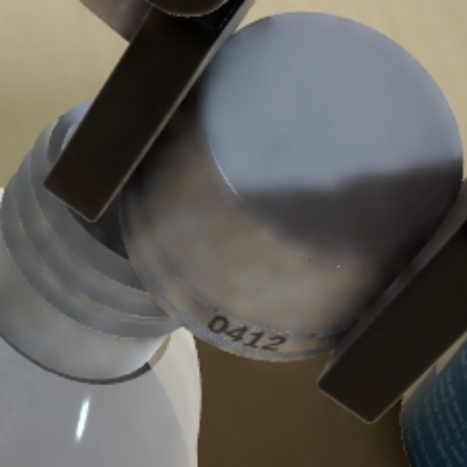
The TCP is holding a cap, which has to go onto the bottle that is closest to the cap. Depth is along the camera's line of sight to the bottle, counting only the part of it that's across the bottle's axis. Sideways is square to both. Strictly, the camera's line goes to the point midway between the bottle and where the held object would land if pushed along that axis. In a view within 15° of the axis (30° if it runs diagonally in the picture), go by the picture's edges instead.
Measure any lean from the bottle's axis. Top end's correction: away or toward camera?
away
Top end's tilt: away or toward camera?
toward
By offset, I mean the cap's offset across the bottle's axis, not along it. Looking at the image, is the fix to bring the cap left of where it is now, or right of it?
The fix is to bring it left.
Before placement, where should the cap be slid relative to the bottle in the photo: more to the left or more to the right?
It should be slid more to the left.
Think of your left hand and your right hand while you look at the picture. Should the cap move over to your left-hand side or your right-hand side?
It should move over to the left-hand side.
